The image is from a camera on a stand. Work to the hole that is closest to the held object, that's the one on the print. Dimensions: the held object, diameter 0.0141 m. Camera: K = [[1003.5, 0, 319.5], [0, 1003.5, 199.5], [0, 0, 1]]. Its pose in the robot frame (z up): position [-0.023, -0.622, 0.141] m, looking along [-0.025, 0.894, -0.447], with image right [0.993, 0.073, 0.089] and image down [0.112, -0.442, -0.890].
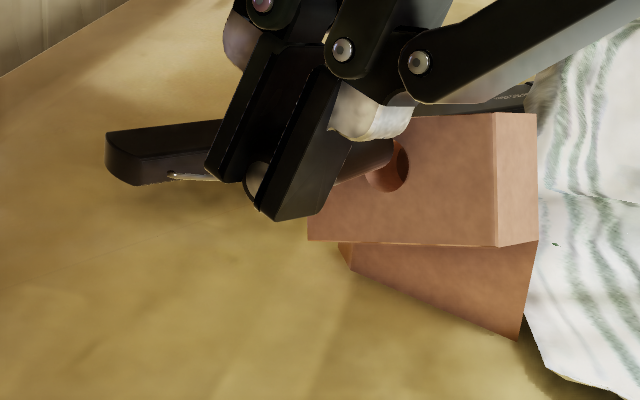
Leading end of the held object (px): [376, 142]
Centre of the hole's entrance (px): [385, 165]
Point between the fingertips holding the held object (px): [265, 192]
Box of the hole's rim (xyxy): [363, 138, 408, 192]
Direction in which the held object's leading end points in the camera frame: [0.59, -0.23, 0.77]

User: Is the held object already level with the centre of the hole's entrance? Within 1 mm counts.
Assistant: Yes
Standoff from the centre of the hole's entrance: 1 mm
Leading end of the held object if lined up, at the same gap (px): [384, 165]
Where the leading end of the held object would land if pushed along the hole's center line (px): [377, 142]

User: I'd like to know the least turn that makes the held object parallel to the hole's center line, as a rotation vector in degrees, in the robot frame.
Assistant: [-8, 5, -4]

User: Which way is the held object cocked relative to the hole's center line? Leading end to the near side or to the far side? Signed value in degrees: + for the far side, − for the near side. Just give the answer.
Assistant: 0.0

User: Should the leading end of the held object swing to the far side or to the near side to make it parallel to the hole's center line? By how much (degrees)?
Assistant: 0.0°

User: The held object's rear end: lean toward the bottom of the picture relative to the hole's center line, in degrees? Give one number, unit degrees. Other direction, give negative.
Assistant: 10.4

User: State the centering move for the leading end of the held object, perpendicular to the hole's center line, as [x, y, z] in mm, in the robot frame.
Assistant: [2.9, -3.8, -4.9]
